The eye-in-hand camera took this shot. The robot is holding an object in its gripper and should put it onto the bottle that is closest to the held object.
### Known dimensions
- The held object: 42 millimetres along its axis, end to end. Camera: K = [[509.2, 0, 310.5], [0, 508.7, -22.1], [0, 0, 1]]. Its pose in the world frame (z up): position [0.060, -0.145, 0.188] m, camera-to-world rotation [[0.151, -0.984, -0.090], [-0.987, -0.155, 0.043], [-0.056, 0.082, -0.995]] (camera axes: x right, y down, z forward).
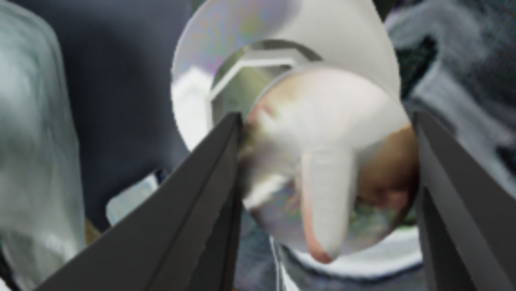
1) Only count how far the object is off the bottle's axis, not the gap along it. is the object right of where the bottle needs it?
yes

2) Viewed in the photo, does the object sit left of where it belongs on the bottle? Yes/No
No

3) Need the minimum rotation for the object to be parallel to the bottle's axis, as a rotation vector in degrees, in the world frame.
[0, -2, 0]

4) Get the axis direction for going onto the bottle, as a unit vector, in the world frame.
[0.00, 0.00, -1.00]

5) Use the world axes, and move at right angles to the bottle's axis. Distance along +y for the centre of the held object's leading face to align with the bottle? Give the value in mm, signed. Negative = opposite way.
+13.8

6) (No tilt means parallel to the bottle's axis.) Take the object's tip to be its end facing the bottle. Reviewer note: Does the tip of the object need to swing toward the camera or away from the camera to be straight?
The tip needs to swing 2° toward the camera.

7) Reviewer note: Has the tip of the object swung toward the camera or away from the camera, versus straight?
The tip has swung 2° away from the camera.

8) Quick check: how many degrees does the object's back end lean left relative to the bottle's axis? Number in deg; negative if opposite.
0

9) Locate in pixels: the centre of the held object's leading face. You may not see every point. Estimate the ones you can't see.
[327, 142]

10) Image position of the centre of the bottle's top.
[269, 122]

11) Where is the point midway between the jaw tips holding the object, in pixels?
[327, 133]

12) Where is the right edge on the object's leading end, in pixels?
[409, 160]

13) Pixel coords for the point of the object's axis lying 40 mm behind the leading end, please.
[324, 245]

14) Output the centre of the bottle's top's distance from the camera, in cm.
12.2 cm

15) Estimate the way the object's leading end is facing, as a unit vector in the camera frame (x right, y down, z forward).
[0.04, -0.05, 1.00]

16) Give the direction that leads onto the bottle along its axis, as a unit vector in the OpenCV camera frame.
[0.06, -0.08, 1.00]

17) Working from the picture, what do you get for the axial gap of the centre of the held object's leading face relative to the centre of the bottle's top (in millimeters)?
2.8 mm

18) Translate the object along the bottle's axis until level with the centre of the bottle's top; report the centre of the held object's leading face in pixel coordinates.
[328, 137]

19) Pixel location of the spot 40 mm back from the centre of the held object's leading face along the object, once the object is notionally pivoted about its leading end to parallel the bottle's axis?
[321, 252]

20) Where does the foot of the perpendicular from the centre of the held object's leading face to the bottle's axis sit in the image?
[267, 127]
